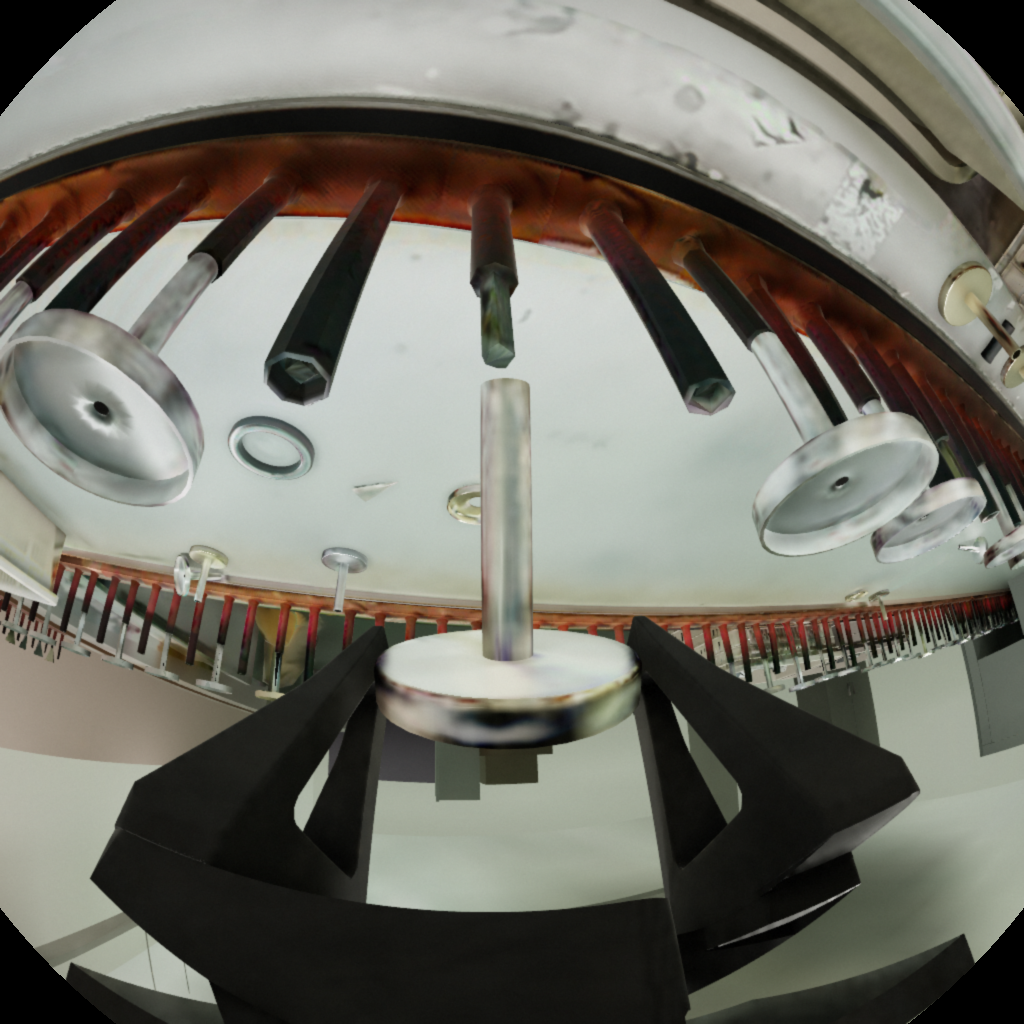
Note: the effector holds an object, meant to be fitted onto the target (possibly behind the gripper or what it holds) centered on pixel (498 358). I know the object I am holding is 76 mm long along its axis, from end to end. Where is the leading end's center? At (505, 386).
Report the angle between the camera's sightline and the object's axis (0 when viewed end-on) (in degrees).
71°
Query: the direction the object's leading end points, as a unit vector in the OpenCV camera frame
[-0.01, -1.00, 0.05]
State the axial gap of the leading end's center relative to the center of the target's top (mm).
10.2 mm
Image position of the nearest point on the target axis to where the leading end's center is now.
(498, 384)
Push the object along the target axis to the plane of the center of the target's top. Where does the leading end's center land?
(504, 360)
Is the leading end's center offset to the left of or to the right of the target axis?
Right
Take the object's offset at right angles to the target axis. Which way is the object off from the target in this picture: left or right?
right
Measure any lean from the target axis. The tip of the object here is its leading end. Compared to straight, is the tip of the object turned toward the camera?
Yes
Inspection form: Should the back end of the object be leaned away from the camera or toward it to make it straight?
The back end should be leaned 28° toward the camera.
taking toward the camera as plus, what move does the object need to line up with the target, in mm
+0.8 mm
